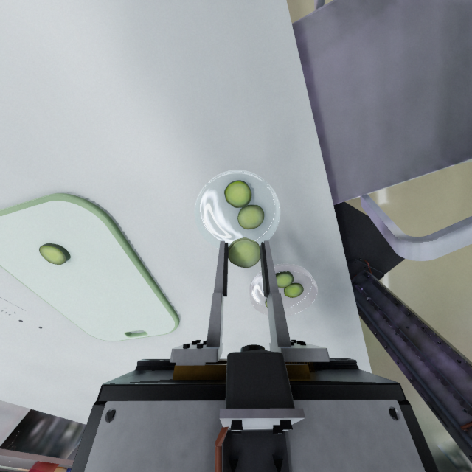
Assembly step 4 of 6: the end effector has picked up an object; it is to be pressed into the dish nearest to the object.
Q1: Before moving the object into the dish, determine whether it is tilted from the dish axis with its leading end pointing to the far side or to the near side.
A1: Far side
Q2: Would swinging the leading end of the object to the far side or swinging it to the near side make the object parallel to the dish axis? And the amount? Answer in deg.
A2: Near side, 10°
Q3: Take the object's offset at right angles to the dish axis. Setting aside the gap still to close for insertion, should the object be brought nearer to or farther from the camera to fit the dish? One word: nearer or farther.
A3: nearer
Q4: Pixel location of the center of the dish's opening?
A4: (237, 217)
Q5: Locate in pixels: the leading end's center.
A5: (243, 251)
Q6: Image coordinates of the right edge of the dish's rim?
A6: (278, 216)
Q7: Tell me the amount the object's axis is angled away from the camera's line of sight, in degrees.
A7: 24°
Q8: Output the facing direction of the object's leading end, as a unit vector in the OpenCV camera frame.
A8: [-0.01, -0.31, 0.95]
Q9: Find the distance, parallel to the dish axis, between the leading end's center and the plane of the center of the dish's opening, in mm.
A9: Unclear from this far: probably 32 to 51 mm. A closer look would help.
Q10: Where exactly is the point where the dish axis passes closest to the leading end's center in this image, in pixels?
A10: (237, 232)
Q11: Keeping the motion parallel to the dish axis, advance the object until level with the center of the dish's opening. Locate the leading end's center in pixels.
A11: (242, 234)
